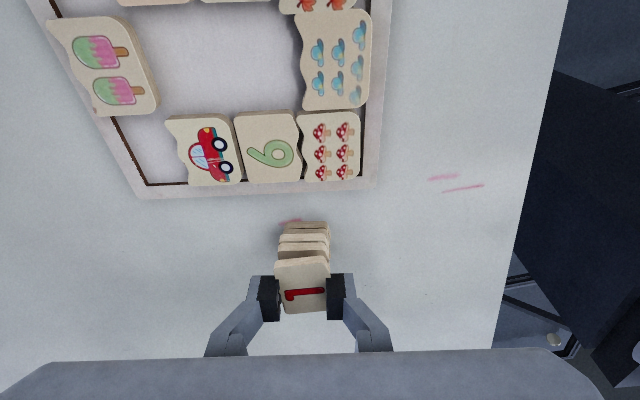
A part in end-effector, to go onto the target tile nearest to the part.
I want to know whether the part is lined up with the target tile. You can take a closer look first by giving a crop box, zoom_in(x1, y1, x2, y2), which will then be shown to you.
zoom_in(250, 210, 370, 330)
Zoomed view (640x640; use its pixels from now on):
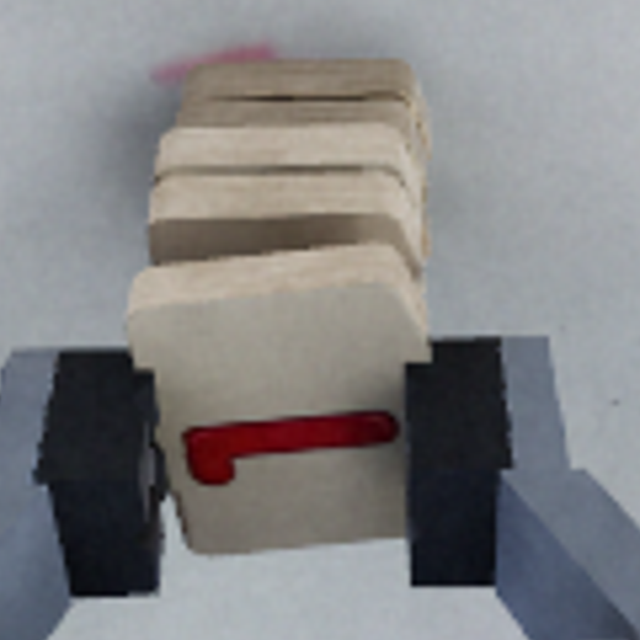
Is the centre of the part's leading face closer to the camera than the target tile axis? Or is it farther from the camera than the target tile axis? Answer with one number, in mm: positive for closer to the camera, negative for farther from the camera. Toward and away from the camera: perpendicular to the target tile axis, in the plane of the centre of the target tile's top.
4
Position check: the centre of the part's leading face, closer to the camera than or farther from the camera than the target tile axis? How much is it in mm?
closer, 4 mm
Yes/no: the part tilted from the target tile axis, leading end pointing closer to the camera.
no
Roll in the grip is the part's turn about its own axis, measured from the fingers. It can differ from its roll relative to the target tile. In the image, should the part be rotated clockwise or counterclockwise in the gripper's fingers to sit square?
clockwise
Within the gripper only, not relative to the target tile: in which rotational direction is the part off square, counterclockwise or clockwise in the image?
Counterclockwise
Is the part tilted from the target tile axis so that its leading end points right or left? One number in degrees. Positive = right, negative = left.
0
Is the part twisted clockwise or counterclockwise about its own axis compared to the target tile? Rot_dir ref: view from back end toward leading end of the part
counterclockwise
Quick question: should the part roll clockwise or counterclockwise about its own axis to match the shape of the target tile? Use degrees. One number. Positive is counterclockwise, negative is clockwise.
-6
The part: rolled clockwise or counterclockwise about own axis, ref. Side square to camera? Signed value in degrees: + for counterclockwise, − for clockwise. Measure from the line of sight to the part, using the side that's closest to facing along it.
10
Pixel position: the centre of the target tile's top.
[291, 327]
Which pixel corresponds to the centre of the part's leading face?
[298, 384]
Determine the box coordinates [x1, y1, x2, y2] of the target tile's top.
[144, 214, 421, 427]
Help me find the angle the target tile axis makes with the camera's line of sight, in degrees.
52°
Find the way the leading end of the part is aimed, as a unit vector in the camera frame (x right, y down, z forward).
[-0.02, -0.50, 0.86]
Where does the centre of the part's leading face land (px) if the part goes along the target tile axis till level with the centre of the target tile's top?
[300, 306]
